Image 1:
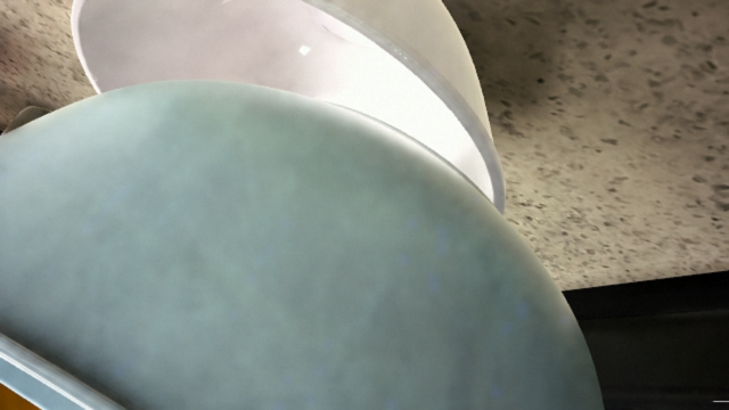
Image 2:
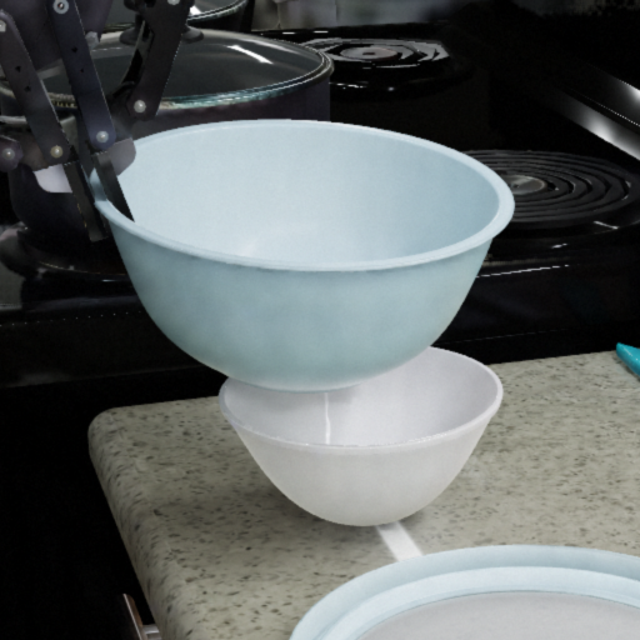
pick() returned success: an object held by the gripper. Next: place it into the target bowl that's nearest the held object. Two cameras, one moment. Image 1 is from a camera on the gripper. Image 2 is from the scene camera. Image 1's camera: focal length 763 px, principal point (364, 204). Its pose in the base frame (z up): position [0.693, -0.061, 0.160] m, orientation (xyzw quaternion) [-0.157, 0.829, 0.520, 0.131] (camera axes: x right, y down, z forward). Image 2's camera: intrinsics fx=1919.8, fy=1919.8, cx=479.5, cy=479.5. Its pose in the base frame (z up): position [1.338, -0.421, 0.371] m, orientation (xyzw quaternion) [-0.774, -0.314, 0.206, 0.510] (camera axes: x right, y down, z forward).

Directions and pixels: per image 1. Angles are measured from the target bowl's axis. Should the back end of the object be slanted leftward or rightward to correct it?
It should be slanted rightward.
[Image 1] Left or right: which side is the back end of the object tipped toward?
Left
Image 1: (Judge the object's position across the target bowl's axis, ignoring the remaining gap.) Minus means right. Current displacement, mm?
-31.0 mm
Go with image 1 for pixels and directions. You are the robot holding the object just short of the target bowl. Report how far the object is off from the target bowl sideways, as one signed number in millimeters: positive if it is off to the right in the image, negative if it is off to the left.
+31.0 mm
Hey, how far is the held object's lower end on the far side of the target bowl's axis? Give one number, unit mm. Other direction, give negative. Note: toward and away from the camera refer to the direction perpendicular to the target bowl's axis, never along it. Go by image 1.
-13.3
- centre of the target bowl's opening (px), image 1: (281, 138)
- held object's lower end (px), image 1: (375, 207)
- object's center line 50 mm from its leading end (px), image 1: (273, 373)
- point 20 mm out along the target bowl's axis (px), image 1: (249, 196)
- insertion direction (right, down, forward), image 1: [0.38, -0.82, 0.42]
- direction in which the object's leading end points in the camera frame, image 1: [0.48, -0.77, 0.42]
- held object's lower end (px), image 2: (297, 355)
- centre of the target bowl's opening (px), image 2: (361, 393)
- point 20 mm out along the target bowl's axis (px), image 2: (360, 351)
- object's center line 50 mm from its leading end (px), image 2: (301, 253)
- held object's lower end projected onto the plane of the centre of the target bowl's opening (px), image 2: (298, 381)
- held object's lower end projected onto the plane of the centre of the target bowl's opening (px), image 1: (393, 169)
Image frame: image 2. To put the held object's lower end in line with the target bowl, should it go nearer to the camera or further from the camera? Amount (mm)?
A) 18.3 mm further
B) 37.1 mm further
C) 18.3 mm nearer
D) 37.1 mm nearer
C
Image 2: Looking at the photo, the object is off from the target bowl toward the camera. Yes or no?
No
